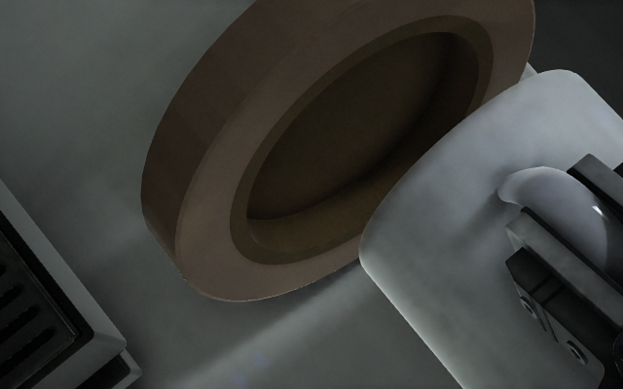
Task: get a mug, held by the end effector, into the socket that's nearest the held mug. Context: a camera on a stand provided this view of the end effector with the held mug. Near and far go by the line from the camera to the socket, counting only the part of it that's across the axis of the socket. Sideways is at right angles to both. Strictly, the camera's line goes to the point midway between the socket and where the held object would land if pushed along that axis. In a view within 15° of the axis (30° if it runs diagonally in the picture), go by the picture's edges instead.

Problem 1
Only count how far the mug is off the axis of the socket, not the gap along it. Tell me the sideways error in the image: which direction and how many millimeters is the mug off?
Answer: Right, 16.4 mm
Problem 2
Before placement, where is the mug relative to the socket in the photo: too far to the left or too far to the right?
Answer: It's too far to the right.
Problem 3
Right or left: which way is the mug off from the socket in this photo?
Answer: It's off to the right.
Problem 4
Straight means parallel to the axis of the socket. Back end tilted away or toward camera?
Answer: away
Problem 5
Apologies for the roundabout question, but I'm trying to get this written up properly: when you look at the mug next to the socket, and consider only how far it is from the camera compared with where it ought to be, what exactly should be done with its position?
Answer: Move it closer to the camera
